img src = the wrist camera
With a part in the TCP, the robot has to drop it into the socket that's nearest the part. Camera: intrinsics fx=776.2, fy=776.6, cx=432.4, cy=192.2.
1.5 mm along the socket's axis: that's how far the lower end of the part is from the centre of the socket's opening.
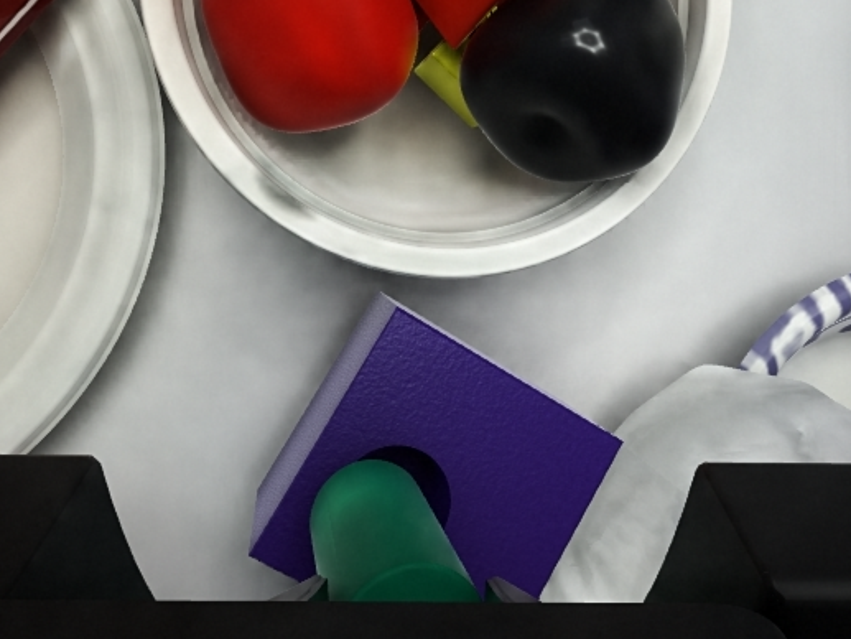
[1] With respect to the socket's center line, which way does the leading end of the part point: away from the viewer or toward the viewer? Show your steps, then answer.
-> If it were straight, the part would be seen about 21° from end-on
It's seen about 23° from end-on
Its tail end leans 23 - 21 = 2° away from the viewer, so its leading end points toward the viewer
=> Toward

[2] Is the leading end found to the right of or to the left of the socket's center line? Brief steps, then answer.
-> Leading end at (367, 516), socket at (393, 504)
Gap along the axis ≈ 1.5 mm
Pushed straight in, it lands at (367, 514)
Its miss has a component of 28.2 px to the left
Scale that way ≈ 4.01 px/mm
Offset = 28.2 / 4.01 = 7.0 mm
=> Left

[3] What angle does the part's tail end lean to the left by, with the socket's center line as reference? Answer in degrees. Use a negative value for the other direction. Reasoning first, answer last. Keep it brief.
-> Leading end at (367, 516)
30 mm back along its center line: (387, 572)
If it were straight, that would be at (380, 569)
The difference has a component of 5.2 px to the right
At about 4.79 px/mm, that's 5.2 / 4.79 = 1.1 mm
Its tail end leans asin(1.1 / 30) = 2° that way, so its leading end points to the left
=> -2

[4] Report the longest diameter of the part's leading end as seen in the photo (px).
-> 121 px

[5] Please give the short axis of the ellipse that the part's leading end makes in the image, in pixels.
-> 109 px

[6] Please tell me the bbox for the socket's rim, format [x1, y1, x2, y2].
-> [335, 445, 450, 564]

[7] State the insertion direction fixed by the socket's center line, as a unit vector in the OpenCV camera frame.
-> [-0.17, 0.04, 0.98]

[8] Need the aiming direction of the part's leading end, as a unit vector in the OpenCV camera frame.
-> [-0.22, 0.01, 0.98]

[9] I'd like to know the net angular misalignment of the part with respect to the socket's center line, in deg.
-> 3 degrees
